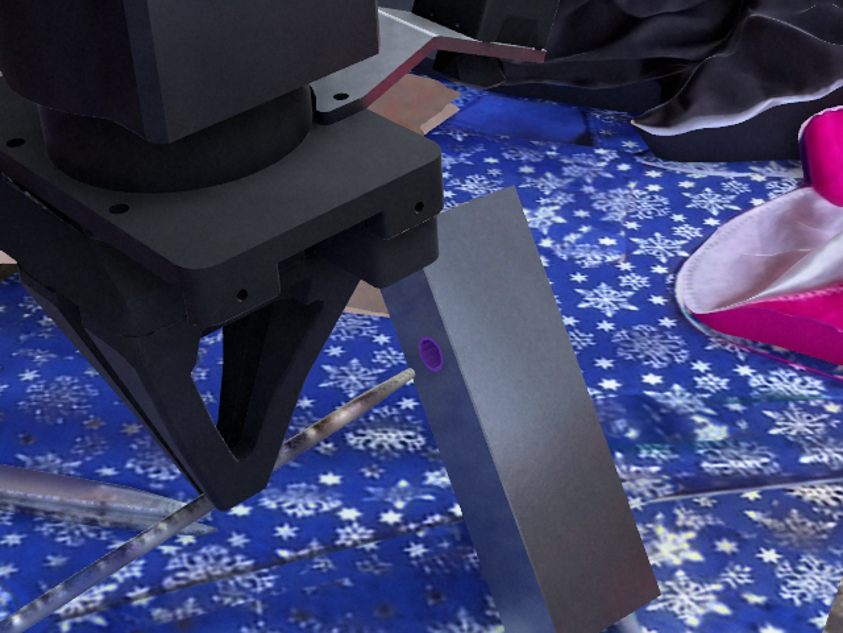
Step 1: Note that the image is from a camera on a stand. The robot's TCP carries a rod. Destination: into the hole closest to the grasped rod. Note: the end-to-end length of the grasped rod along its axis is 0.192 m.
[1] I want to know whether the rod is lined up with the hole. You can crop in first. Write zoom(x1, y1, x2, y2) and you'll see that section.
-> zoom(290, 280, 490, 480)
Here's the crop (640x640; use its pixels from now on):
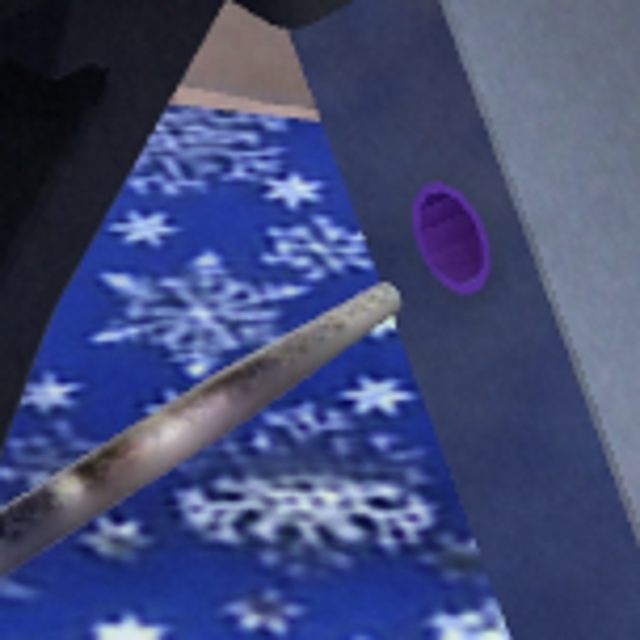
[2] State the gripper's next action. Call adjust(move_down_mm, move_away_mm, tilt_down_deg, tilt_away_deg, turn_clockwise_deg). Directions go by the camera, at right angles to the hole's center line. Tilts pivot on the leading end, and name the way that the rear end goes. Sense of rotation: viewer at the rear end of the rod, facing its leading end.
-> adjust(-2.3, 1.6, -8, -5, 0)
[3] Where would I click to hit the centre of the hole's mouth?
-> [451, 238]
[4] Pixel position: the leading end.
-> [396, 292]
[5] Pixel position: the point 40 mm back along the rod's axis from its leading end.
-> [17, 533]
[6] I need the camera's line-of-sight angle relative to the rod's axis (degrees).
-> 62 deg
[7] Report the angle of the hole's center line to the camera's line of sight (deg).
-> 55 deg
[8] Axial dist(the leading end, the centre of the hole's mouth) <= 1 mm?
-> No
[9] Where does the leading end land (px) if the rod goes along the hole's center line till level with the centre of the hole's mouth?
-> [472, 259]
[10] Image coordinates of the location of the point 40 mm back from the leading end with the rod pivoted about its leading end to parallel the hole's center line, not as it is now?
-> [6, 464]
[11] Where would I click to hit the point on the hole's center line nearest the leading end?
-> [374, 271]
